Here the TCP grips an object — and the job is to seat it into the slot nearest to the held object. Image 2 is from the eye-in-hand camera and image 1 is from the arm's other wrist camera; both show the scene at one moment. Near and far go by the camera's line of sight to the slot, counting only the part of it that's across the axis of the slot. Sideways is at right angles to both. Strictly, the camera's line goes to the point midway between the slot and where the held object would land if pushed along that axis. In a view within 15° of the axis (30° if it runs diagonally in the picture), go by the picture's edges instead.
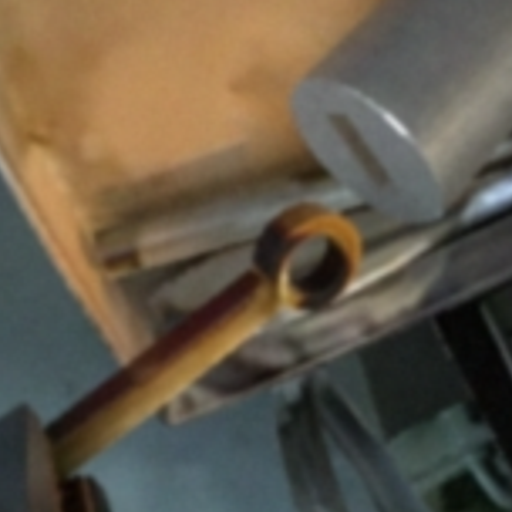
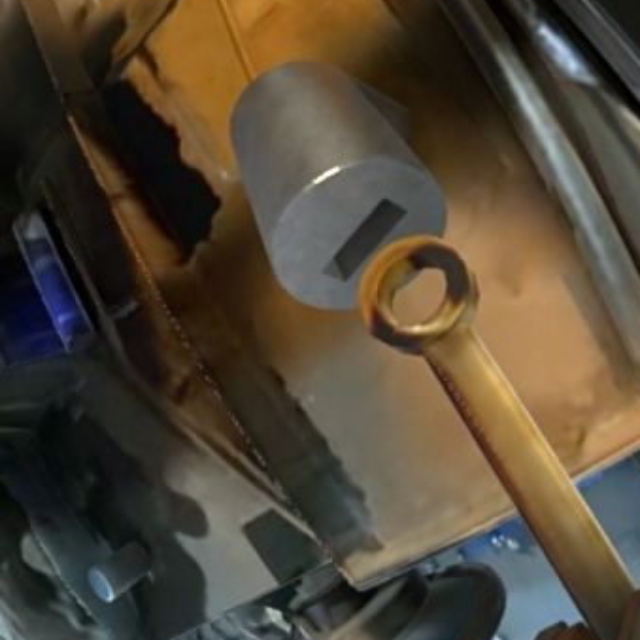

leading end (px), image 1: (347, 224)
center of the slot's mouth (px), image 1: (363, 154)
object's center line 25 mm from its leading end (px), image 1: (239, 312)
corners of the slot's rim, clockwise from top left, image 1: (325, 114), (346, 114), (401, 194), (379, 191)
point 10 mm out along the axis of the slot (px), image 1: (329, 191)
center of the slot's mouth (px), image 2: (363, 241)
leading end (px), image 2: (391, 255)
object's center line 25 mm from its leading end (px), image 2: (467, 372)
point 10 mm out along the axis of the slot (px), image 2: (381, 274)
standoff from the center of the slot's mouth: 12.7 mm
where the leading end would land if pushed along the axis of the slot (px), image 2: (366, 213)
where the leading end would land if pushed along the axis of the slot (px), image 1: (391, 176)
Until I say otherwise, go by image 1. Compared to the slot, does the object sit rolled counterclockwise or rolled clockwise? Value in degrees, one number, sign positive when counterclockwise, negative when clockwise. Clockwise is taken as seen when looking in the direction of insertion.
-14
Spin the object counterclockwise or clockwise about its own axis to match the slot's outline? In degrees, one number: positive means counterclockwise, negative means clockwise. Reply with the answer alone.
+14
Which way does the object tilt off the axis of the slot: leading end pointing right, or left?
right
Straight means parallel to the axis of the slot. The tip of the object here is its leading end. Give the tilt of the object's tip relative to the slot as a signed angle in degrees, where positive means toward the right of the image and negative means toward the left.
+8°
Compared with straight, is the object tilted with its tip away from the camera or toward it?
It's tilted with its tip toward the camera.
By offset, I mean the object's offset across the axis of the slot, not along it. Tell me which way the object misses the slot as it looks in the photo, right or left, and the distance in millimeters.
Right, 6.5 millimeters
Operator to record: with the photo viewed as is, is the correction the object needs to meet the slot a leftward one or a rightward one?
Leftward
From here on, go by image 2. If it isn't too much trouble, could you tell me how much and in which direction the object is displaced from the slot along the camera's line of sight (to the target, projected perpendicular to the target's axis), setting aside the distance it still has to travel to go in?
5.7 mm toward the camera
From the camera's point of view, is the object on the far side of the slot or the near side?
The near side
